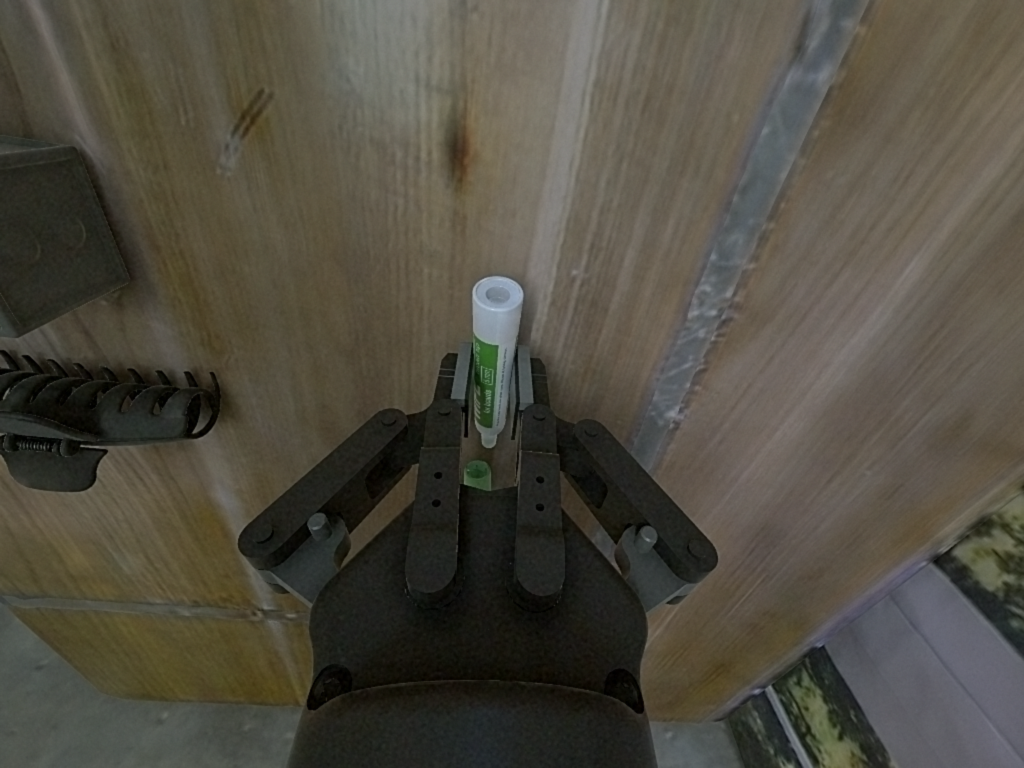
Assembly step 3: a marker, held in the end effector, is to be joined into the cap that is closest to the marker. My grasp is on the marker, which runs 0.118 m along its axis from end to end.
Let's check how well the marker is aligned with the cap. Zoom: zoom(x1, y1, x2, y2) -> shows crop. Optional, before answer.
zoom(410, 390, 530, 510)
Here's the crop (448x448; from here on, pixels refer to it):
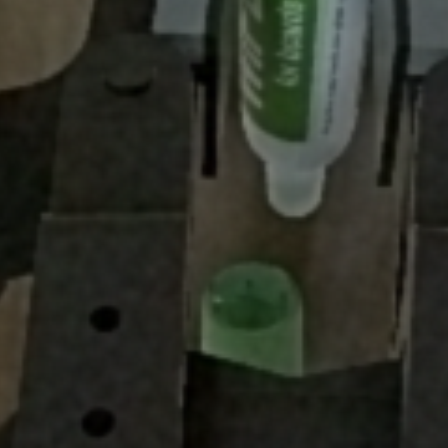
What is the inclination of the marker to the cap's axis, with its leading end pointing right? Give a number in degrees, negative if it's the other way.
-1
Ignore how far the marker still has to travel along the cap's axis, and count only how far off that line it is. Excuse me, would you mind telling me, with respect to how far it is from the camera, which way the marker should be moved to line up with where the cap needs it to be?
Nearer the camera
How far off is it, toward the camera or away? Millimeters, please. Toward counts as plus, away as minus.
-4 mm
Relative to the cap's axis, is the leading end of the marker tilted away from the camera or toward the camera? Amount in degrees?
18 degrees away
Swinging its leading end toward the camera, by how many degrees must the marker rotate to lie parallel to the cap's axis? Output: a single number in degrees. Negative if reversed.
+18
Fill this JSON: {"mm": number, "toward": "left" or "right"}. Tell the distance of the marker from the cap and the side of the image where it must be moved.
{"mm": 5, "toward": "left"}
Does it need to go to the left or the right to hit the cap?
left
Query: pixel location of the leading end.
(287, 215)
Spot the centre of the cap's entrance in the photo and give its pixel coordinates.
(252, 298)
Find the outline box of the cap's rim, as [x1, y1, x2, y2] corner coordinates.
[209, 267, 294, 330]
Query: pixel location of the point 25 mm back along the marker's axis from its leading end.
(291, 134)
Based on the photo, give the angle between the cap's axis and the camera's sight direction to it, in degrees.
43
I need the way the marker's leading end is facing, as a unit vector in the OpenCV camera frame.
[-0.08, 0.59, 0.80]
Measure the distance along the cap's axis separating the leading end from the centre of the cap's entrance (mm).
14
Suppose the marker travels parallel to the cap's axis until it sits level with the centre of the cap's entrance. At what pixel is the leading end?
(285, 277)
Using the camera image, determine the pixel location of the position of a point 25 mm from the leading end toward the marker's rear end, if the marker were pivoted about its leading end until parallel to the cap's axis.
(289, 93)
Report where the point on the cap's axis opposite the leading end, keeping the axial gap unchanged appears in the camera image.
(252, 236)
